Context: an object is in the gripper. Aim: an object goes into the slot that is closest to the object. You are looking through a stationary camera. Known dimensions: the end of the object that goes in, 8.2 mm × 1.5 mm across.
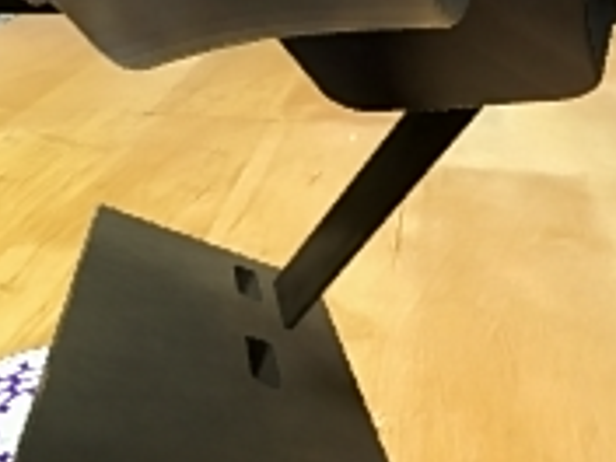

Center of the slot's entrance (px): (263, 360)
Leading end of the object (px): (279, 307)
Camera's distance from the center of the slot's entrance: 8.2 cm
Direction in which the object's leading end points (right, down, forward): [-0.47, 0.65, 0.59]
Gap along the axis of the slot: 7.3 mm
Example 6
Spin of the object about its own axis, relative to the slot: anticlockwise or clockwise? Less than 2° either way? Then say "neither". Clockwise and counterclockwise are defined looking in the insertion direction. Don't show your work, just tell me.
Anticlockwise
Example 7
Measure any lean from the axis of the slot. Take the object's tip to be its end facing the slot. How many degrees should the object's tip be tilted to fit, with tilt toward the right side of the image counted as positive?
10°
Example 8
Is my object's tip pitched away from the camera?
Yes.
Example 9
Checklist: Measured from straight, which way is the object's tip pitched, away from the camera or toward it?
The tip is pitched 10° away from the camera.
